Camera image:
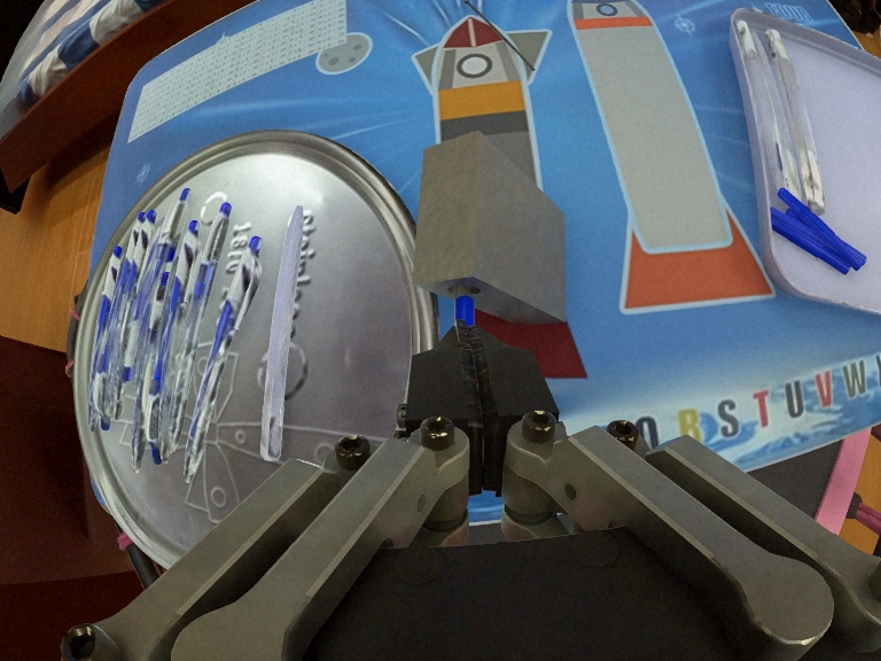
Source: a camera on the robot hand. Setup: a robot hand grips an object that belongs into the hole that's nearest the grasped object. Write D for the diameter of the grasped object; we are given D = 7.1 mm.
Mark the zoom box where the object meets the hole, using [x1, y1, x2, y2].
[420, 230, 540, 350]
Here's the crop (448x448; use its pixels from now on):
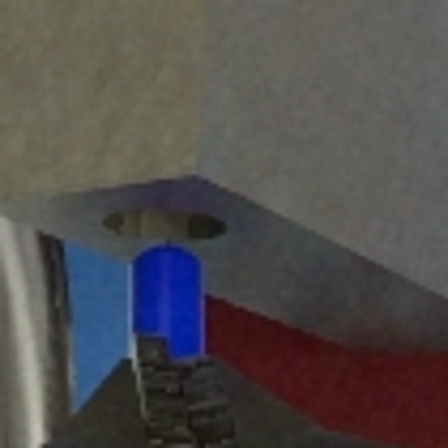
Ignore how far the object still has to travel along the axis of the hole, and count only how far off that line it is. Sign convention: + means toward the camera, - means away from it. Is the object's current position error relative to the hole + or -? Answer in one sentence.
The error is -.
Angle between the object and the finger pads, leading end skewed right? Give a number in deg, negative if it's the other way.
2
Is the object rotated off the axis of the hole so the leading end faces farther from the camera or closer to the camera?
Farther
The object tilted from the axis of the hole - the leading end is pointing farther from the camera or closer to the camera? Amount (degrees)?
10° farther
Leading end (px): [165, 252]
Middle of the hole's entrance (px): [164, 225]
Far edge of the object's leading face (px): [165, 266]
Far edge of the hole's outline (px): [164, 241]
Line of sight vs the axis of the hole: 75°
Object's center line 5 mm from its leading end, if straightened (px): [162, 310]
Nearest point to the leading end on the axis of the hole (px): [163, 246]
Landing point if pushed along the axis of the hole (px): [166, 232]
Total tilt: 10°
